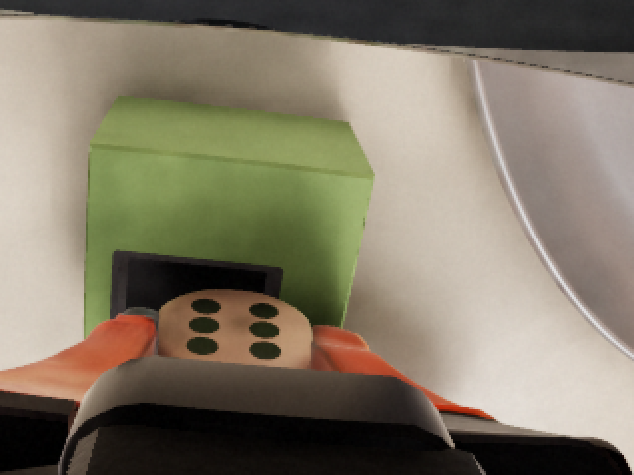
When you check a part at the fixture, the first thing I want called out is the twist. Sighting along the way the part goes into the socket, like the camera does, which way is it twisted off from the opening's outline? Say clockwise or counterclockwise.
counterclockwise
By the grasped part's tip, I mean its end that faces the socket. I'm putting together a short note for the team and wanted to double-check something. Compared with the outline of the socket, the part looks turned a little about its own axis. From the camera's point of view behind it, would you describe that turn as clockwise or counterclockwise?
Counterclockwise
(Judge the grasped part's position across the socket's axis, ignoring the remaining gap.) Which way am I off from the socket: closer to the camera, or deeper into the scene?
Deeper into the scene.
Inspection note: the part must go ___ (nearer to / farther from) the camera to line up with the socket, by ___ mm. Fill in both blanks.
Nearer to, 3 mm
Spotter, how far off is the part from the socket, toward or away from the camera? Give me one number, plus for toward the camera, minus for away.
-3 mm
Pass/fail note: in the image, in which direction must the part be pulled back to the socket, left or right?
Left
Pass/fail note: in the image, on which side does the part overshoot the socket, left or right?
Right
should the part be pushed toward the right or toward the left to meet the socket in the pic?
toward the left
